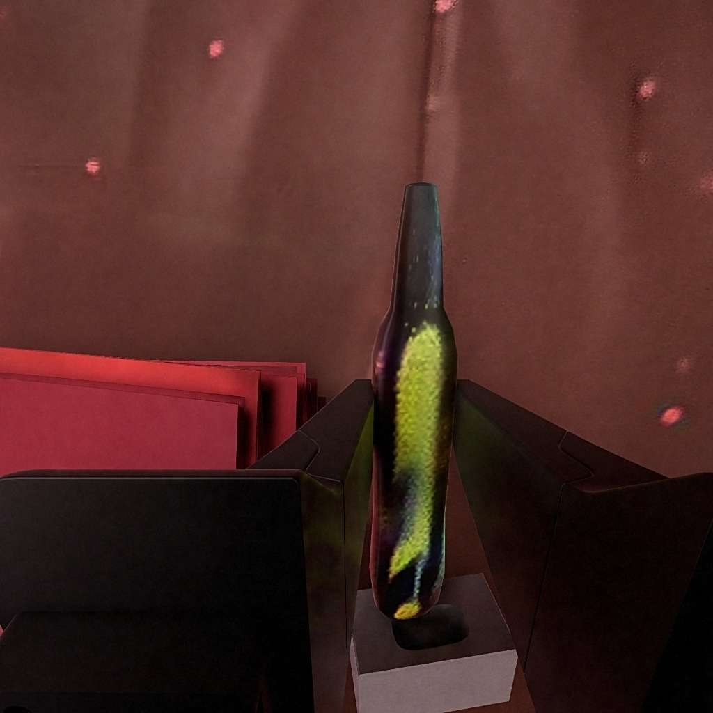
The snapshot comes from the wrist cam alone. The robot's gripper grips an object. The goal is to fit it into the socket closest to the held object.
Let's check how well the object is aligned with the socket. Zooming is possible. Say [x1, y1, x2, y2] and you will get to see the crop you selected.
[250, 353, 610, 713]
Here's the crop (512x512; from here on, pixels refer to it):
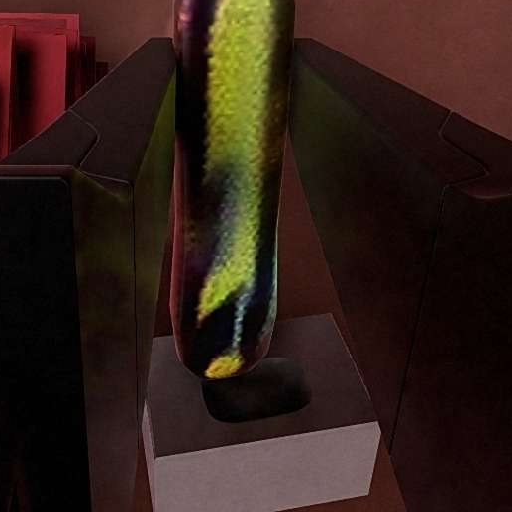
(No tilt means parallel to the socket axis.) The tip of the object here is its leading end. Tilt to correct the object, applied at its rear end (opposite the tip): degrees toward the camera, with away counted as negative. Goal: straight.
4°
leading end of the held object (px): (220, 369)
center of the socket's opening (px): (256, 388)
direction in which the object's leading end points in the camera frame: [0.01, 0.93, 0.36]
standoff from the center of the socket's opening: 0.4 cm
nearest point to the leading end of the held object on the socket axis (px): (257, 375)
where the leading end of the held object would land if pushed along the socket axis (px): (219, 382)
